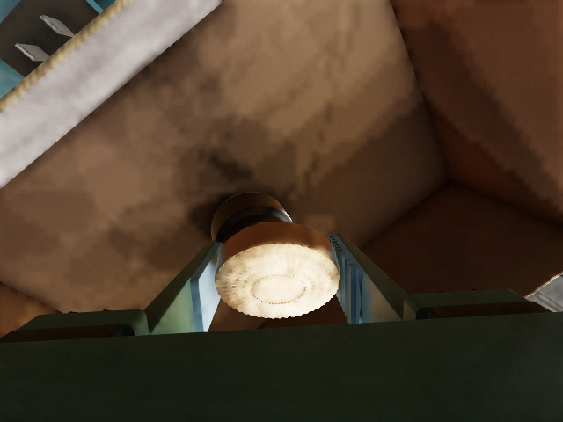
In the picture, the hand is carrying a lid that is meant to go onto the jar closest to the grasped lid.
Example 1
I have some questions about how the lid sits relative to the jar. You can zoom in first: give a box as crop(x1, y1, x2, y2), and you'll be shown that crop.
crop(90, 70, 380, 360)
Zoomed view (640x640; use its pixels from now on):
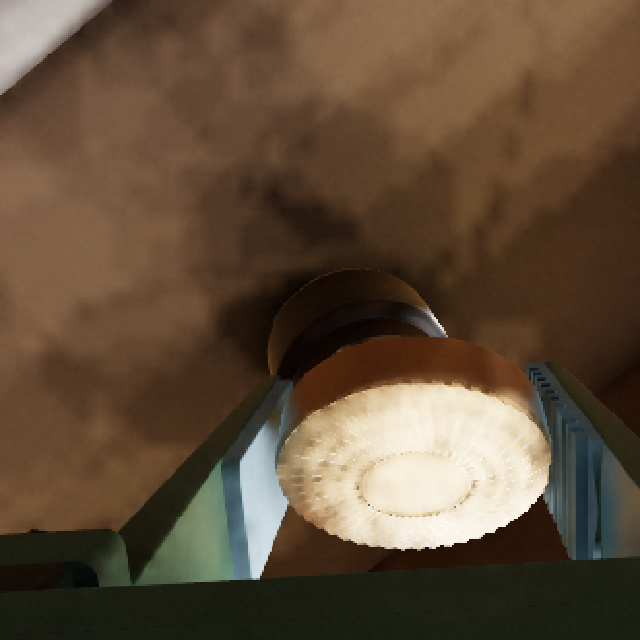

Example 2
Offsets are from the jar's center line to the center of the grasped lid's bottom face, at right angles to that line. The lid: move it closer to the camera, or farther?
Farther

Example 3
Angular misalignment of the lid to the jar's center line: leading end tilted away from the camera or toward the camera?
toward

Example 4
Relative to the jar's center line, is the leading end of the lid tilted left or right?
right
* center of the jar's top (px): [379, 409]
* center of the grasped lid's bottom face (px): [413, 430]
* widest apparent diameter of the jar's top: 170 px
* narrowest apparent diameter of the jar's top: 134 px
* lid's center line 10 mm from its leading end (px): [415, 469]
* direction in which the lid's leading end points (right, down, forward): [-0.04, -0.65, 0.76]
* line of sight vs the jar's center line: 38°
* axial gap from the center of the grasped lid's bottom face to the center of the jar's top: 38 mm
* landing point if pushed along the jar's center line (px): [372, 344]
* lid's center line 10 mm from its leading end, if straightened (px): [427, 460]
